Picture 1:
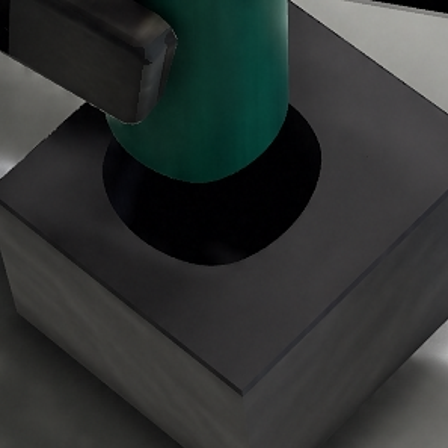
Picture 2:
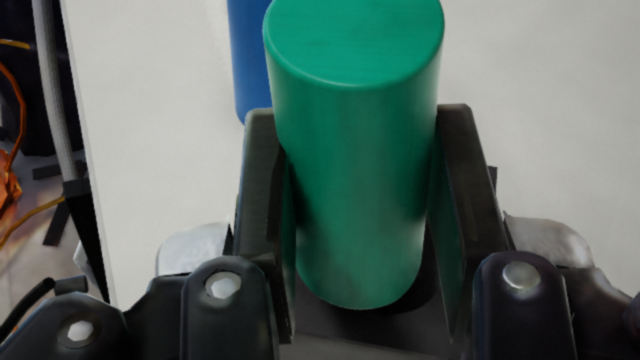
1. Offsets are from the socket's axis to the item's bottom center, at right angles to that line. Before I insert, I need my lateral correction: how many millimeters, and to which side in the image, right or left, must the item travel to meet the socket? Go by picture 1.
1.0 mm, right
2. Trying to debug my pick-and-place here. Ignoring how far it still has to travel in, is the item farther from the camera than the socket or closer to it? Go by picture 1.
Farther
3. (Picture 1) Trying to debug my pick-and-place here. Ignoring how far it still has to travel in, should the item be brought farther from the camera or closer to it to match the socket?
Closer
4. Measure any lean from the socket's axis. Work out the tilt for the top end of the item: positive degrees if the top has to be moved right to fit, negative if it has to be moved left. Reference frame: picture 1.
-3°
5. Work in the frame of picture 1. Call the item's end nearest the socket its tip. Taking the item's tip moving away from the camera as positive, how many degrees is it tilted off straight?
-3°
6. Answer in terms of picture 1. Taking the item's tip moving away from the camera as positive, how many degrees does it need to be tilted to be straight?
3°
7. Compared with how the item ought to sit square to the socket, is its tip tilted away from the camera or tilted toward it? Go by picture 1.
Toward it
